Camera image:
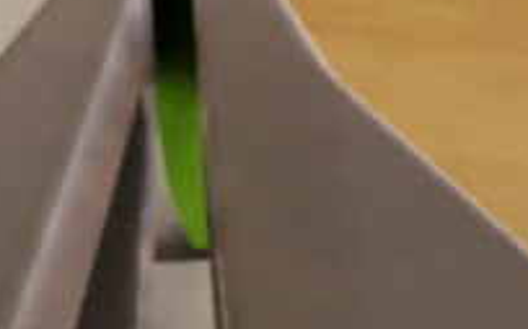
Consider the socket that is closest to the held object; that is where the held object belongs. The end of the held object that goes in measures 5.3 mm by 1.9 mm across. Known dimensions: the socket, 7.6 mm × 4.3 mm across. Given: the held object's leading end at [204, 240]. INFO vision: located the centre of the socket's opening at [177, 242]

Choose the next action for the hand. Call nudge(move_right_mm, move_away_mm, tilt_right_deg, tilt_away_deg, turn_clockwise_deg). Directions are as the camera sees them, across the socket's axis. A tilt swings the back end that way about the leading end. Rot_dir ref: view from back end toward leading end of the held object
nudge(-2.6, 2.1, -1, -11, -10)
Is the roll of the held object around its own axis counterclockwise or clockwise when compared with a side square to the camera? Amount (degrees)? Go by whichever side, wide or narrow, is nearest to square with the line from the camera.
clockwise, 15°
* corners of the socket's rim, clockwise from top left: [138, 225], [215, 220], [216, 259], [137, 263]
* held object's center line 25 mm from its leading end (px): [174, 25]
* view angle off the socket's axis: 35°
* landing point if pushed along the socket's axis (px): [206, 256]
